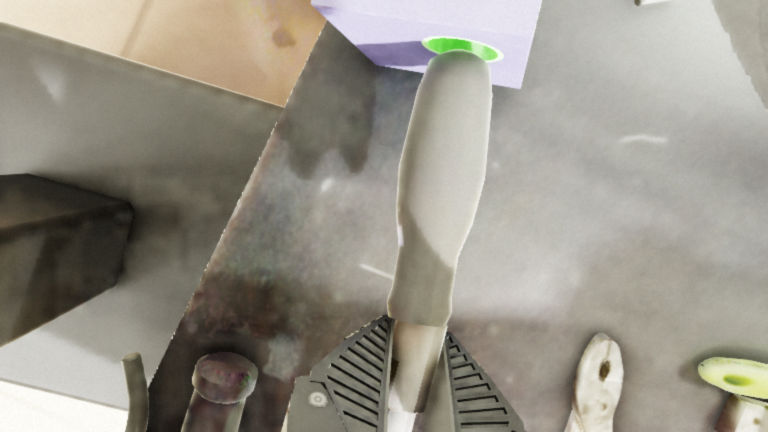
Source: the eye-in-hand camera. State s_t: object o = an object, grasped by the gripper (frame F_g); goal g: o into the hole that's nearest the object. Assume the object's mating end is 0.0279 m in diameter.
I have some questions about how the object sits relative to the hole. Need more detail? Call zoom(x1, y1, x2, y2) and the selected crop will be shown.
zoom(260, 10, 610, 360)
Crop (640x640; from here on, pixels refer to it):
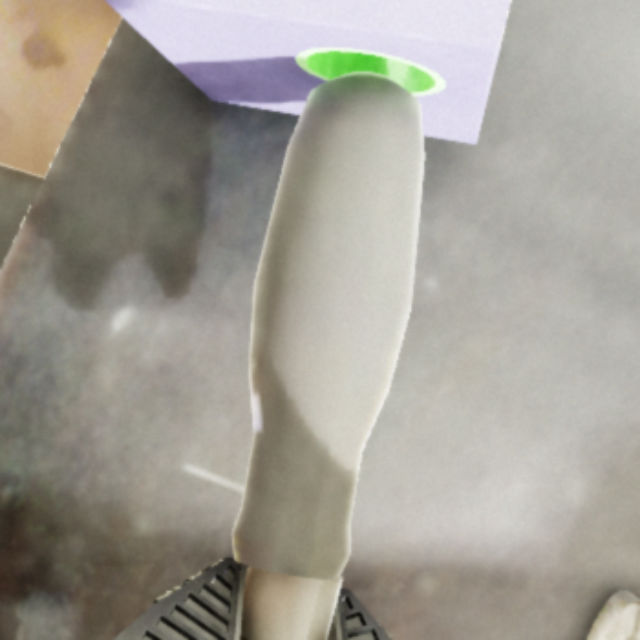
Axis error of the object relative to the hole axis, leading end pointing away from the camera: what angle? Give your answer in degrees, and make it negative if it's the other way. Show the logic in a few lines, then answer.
If it were straight, the object would be seen about 77° from end-on
It's seen about 64° from end-on
Its back end leans 77 - 64 = 13° toward the camera, so its leading end points away from the camera
Answer: 13
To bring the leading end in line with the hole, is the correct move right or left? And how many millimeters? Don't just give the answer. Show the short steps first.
Leading end at (369, 86), hole at (369, 73)
Gap along the axis ≈ 2.2 mm
Pushed straight in, it lands at (372, 76)
Its miss has a component of 3.0 px right
Scale that way ≈ 4.59 px/mm
Offset = 3.0 / 4.59 = 0.7 mm
Answer: 0.7 mm left
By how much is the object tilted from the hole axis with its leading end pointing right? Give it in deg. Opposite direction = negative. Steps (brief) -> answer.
Leading end at (369, 86)
50 mm back along its center line: (325, 305)
If it were straight, that would be at (319, 308)
The difference has a component of 4.6 px right
At about 4.54 px/mm, that's 4.6 / 4.54 = 1.0 mm
Its back end leans asin(1.0 / 50) = 1° that way, so its leading end points left
Answer: -1
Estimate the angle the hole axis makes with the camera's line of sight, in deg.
76
